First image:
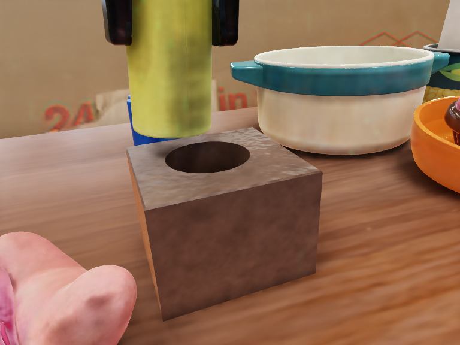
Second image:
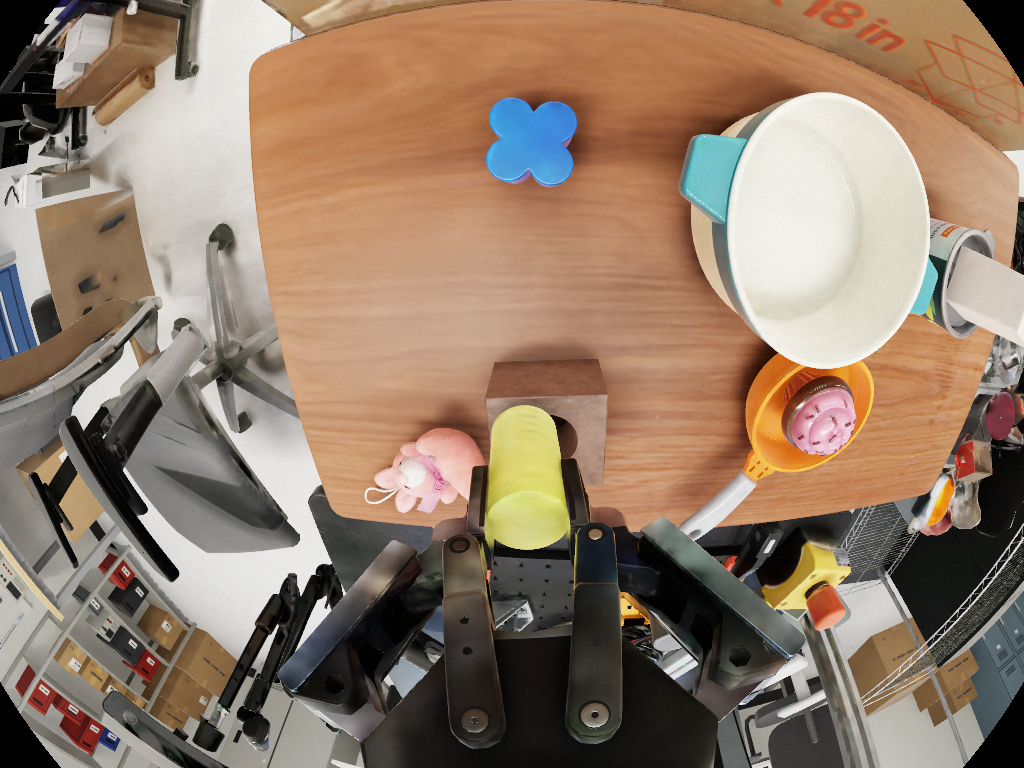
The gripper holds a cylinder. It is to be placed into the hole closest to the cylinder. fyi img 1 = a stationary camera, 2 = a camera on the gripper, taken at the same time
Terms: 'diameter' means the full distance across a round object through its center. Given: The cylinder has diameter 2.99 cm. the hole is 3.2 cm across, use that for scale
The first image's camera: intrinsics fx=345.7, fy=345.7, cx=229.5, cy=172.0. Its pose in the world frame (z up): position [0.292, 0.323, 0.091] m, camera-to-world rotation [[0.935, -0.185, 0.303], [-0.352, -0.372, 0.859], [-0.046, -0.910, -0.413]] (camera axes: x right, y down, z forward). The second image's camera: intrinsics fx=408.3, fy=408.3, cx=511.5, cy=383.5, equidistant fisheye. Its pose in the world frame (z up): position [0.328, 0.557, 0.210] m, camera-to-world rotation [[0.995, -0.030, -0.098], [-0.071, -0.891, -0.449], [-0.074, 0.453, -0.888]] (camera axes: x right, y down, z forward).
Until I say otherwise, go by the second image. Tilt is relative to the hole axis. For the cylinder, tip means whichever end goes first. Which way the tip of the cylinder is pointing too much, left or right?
It points too much to the left.

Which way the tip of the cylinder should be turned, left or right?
It should be turned to the right.

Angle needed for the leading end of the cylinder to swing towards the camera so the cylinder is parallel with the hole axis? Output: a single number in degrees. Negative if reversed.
0

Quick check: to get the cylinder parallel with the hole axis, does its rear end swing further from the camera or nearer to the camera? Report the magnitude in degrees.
0°

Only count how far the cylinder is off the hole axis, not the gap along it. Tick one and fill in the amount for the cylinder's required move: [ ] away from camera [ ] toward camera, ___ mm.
Away from camera, 11.3 mm

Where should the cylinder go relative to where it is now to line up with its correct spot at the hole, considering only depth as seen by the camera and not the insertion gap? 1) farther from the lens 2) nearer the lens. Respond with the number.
1

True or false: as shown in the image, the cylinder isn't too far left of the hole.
False

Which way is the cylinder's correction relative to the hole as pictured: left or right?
Right

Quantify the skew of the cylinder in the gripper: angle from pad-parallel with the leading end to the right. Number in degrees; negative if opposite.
0
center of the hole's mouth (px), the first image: (207, 155)
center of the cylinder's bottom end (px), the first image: (172, 127)
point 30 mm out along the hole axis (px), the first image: (201, 74)
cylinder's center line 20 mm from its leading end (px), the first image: (170, 74)
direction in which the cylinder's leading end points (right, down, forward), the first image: [-0.03, 0.92, 0.39]
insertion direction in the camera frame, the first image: [0.05, 0.91, 0.41]
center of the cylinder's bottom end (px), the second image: (524, 432)
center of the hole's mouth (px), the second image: (545, 441)
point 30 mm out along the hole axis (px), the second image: (545, 481)
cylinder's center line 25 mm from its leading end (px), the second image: (525, 466)
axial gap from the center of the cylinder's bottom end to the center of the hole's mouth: 0.0092 m
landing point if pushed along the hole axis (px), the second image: (525, 421)
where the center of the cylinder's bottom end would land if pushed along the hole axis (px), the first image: (175, 149)
